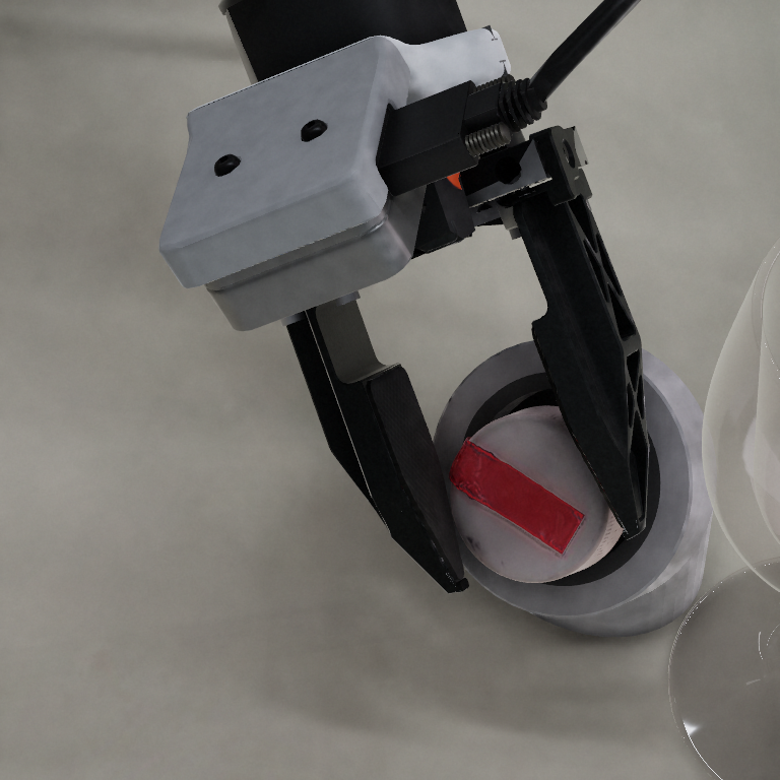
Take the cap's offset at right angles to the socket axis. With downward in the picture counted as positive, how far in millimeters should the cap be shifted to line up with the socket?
-2.0 mm
